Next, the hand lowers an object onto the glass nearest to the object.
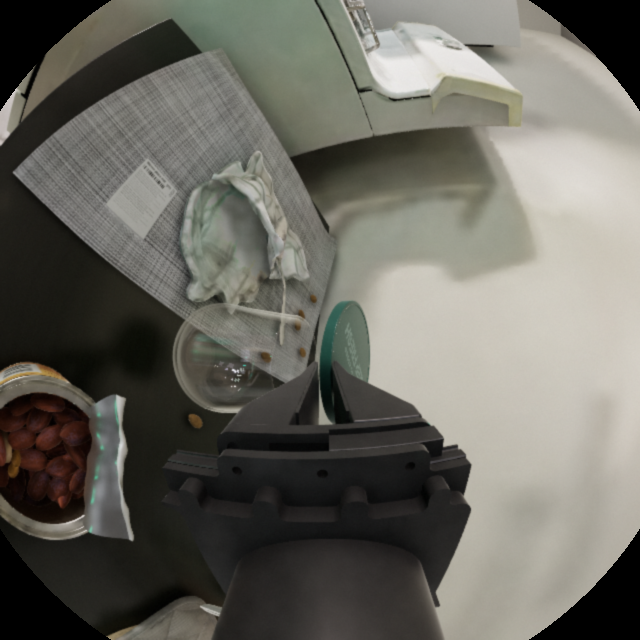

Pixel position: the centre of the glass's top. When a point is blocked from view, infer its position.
[298, 364]
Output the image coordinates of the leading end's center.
[345, 363]
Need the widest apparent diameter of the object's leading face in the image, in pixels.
125 px
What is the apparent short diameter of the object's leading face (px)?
43 px
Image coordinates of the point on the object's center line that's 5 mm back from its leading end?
[352, 363]
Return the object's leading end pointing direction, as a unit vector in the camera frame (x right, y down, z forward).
[-0.91, 0.01, 0.42]
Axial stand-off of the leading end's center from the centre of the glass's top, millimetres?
31 mm
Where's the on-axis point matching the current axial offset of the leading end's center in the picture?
[339, 367]
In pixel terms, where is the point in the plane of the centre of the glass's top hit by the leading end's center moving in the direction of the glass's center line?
[305, 361]
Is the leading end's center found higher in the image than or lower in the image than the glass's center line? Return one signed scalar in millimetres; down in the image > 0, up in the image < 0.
-3
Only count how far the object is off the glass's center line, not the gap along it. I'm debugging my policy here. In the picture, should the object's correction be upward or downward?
Downward
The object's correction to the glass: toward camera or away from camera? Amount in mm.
Toward camera, 12 mm.
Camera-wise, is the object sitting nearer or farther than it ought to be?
farther
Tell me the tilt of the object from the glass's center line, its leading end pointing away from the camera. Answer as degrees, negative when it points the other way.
1.1
